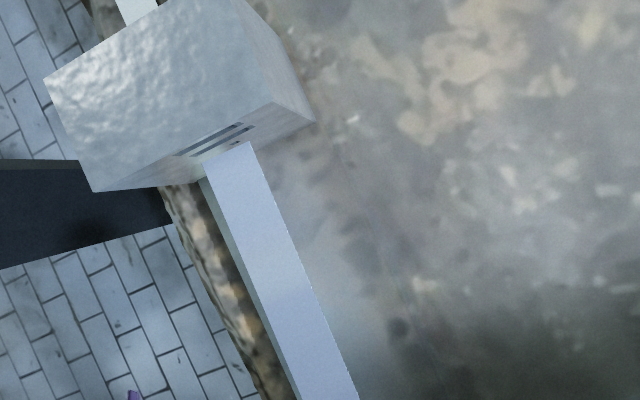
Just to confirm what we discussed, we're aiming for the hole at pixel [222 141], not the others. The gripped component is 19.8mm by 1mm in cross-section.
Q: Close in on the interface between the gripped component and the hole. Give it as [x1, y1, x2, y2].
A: [100, 60, 340, 300]
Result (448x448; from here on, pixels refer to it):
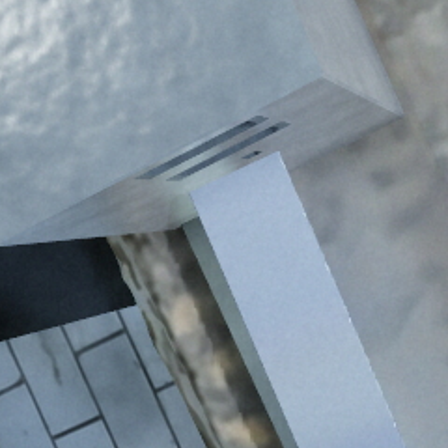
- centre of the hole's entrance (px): (228, 152)
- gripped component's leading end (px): (233, 172)
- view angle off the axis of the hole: 77°
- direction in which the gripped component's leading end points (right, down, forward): [-0.39, -0.92, 0.00]
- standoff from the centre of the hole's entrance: 6 mm
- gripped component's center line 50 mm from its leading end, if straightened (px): (336, 405)
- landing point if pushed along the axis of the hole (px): (222, 145)
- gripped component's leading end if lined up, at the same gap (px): (239, 177)
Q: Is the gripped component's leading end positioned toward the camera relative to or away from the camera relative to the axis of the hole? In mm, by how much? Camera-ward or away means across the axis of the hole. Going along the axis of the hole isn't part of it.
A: toward, 7 mm
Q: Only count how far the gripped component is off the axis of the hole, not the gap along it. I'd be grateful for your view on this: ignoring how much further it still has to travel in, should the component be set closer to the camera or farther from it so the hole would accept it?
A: farther
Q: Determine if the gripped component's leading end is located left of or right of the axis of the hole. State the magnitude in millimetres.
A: left, 1 mm
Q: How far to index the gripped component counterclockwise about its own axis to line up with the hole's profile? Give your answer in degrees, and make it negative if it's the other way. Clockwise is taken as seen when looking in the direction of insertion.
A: 6
